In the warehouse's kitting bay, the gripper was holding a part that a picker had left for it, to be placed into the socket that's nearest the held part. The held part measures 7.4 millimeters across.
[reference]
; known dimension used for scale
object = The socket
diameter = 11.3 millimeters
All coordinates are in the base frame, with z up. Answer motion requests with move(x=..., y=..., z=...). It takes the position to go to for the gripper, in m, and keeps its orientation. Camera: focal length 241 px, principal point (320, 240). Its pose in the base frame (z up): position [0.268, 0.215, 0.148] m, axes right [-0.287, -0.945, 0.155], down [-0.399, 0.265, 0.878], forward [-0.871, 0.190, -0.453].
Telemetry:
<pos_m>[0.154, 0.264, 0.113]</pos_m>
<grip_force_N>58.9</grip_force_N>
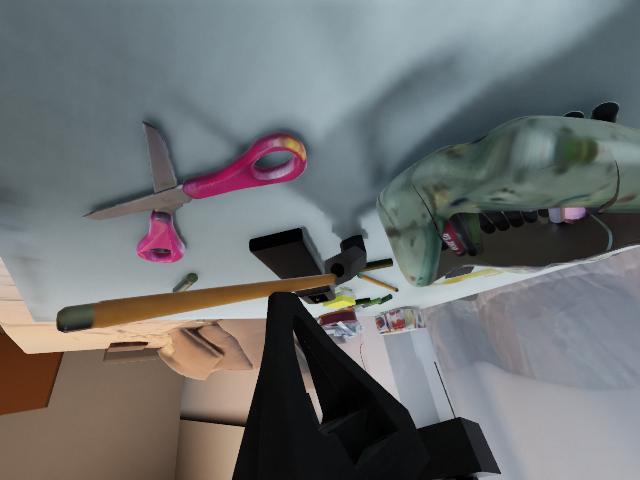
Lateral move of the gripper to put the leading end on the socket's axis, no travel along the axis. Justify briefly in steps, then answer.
Now at [0.154, 0.264, 0.113]
Move by [0.002, 0.000, -0.003]
x: 0.154 + 0.002 = 0.156
y: 0.264 + 0.000 = 0.264
z: 0.113 - 0.003 = 0.110
Answer: move(x=0.156, y=0.264, z=0.110)
